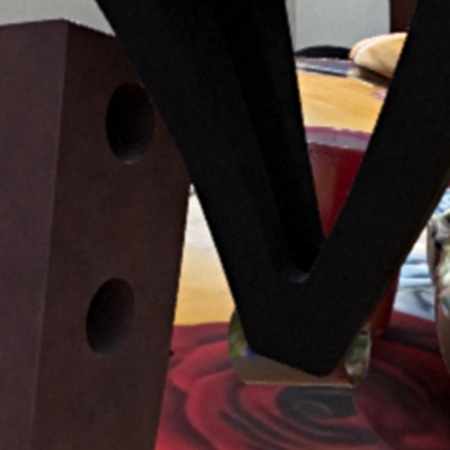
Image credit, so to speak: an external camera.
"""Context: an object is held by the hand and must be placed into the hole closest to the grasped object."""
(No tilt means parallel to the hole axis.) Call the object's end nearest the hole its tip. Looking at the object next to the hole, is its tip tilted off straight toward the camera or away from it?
Its tip is tilted off away from the camera.
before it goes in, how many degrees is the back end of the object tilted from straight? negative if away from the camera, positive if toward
+7°
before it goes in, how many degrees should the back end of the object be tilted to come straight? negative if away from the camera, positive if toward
-7°
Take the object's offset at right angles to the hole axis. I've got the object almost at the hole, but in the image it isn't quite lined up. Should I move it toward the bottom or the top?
bottom
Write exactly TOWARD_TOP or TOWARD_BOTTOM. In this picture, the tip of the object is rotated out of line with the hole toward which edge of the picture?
TOWARD_BOTTOM
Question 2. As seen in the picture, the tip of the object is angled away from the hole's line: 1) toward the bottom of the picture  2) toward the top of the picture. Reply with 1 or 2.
1
